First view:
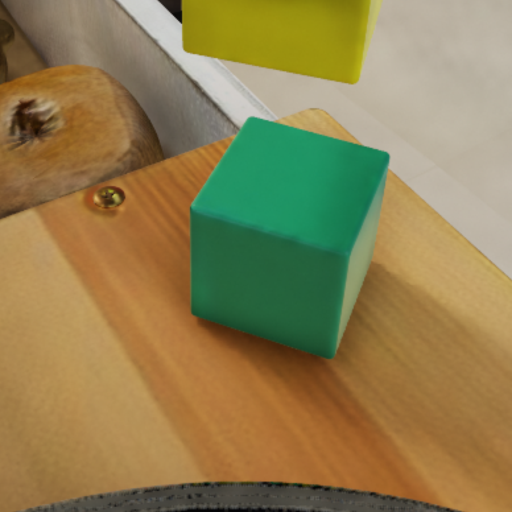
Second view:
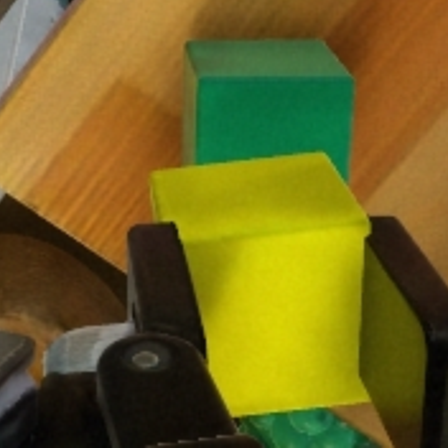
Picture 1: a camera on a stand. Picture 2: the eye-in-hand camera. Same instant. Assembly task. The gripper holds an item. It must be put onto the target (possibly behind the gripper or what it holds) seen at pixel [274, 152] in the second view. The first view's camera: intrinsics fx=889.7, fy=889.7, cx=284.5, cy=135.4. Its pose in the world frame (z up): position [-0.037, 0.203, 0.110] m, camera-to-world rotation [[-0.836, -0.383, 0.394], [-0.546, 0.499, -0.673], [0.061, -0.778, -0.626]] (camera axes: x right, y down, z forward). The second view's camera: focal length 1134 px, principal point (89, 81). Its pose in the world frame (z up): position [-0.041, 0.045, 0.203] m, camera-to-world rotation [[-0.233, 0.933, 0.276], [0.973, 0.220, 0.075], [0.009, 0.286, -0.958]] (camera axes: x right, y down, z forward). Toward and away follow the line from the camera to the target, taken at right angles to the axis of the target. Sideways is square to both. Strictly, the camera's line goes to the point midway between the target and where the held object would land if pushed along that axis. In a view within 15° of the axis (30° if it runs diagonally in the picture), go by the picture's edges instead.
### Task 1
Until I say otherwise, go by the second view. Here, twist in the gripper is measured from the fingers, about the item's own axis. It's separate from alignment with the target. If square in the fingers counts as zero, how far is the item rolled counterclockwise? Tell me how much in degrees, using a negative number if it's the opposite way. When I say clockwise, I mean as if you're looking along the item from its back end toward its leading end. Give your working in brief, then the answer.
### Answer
Across its leading end, its midline runs from (156, 250) to (330, 231)
Square in the fingers, that would run from (155, 243) to (330, 238)
So it's rolled about 5° counterclockwise
Final answer: +5
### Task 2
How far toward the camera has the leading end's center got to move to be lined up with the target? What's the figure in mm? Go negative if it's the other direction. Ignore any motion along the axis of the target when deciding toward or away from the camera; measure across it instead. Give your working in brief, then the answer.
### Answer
The second view: leading end at (243, 240), target at (274, 152)
The first view: leading end at (288, 24), target at (294, 177)
Let g be the gap along the axis, d the offset away from the second view's camera, and s the offset to the right in the second view
s ≈ -10.8 mm
In the second view it looks 11.1 mm out along the axis: 0.38 g + 0.92 d + 0.06 s = 11.1
In the first view it looks 26.2 mm out along the axis: 0.75 g - 0.08 d - 0.66 s = 26.2
Solving: g = 25.7 mm, d = 2.2 mm
Final answer: +2.2
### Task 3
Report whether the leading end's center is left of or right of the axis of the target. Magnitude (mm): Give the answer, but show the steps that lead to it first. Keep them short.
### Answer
Leading end at (243, 240), target at (274, 152)
Gap along the axis ≈ 25.6 mm
Pushed straight on, it lands at (224, 183)
Its miss has a component of 57.8 px left
Scale that way ≈ 5.34 px/mm
Offset = 57.8 / 5.34 = 10.8 mm
Final answer: left, 10.8 mm
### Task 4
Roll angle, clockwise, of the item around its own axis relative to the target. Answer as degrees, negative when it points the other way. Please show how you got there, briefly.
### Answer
Across its leading end, its midline runs from (156, 250) to (330, 231)
Matched to the target, that would run from (155, 242) to (330, 239)
So it's rolled about 6° counterclockwise
Final answer: -6
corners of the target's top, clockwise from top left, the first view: (249, 113), (391, 151), (348, 253), (188, 206)
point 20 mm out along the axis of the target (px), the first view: (302, 87)
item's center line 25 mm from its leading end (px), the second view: (269, 311)
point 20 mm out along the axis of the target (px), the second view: (293, 193)
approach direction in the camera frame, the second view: [-0.01, -0.29, 0.96]
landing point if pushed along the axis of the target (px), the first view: (280, 139)
